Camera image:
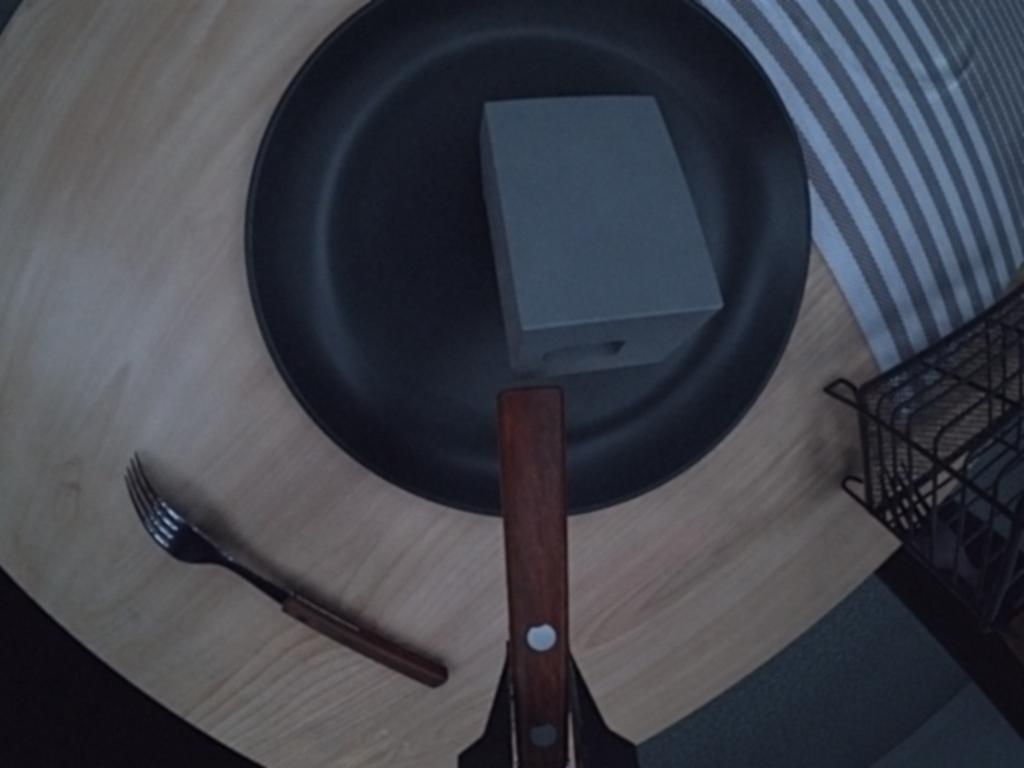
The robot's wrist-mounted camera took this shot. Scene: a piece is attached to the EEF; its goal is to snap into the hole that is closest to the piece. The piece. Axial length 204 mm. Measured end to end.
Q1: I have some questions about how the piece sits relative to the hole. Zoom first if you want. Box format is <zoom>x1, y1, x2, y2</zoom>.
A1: <zoom>370, 310, 740, 680</zoom>
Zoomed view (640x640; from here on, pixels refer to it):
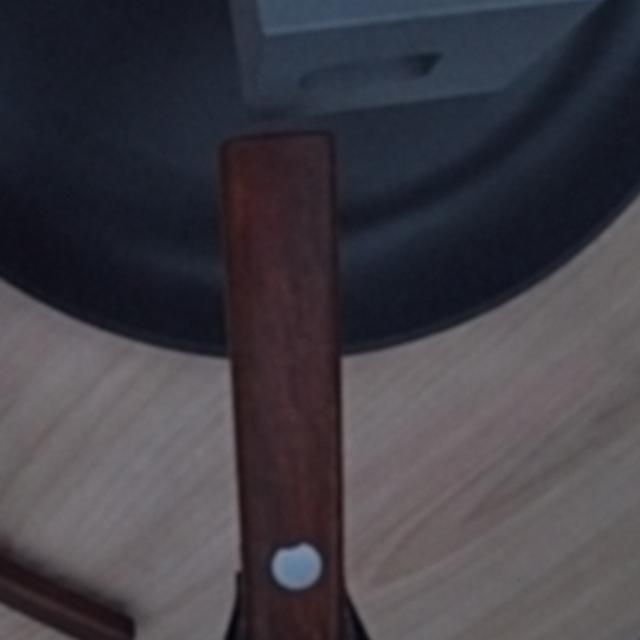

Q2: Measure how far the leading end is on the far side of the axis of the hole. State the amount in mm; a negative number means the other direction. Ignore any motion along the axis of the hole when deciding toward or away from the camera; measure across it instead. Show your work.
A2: Leading end at (275, 136), hole at (367, 73)
Gap along the axis ≈ 5.2 mm
Pushed straight in, it lands at (270, 103)
Its miss has a component of 12.8 px away from the camera
Scale that way ≈ 1.7 px/mm
Offset = 12.8 / 1.7 = 7.5 mm
=> 7.5

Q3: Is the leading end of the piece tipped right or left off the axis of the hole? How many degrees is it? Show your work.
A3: Leading end at (275, 136)
50 mm back along its center line: (289, 480)
If it were straight, that would be at (326, 475)
The difference has a component of 37.4 px left
At about 7.01 px/mm, that's 37.4 / 7.01 = 5.3 mm
Its back end leans asin(5.3 / 50) = 6° that way, so its leading end points right
=> 6° right

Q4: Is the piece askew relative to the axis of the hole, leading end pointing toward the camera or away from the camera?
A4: away
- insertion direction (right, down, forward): [-0.14, -0.97, 0.21]
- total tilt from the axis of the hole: 6°
